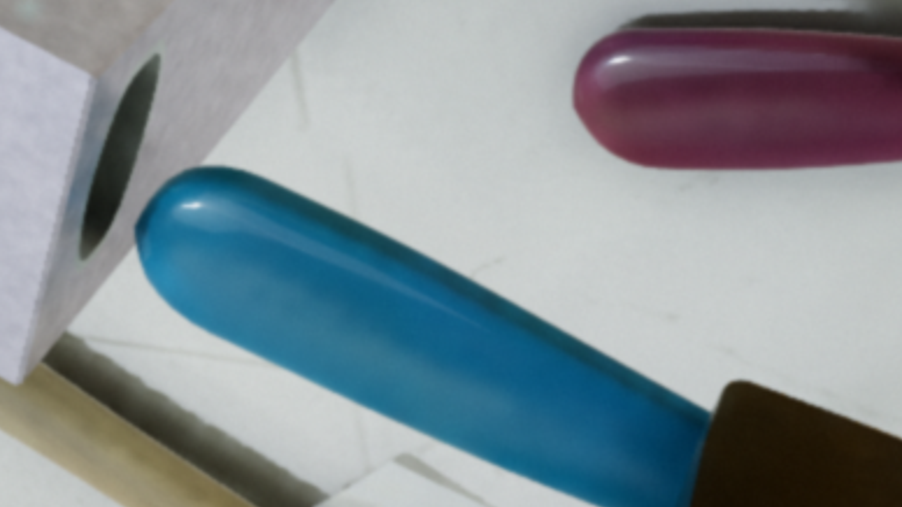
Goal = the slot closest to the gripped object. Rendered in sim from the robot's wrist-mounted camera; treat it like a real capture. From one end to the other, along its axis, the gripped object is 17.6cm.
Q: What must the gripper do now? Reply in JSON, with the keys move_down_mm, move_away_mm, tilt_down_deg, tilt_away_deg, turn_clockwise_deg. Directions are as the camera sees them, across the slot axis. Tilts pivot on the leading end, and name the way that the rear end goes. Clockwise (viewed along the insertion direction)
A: {"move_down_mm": -3.6, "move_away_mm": -7.2, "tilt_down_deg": 1, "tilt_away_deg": 3, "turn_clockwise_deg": 0}
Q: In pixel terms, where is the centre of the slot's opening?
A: (117, 163)
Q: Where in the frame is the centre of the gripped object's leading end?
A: (143, 216)
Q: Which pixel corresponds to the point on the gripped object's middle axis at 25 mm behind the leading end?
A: (352, 320)
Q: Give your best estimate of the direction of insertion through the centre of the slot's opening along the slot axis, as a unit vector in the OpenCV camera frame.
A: [-0.88, -0.47, -0.02]
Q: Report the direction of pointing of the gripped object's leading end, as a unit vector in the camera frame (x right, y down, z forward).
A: [-0.89, -0.45, 0.04]
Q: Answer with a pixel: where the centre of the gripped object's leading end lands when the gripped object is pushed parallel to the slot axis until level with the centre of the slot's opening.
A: (114, 201)
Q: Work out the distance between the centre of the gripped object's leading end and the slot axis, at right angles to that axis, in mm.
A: 8.1
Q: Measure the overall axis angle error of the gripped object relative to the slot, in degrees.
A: 4
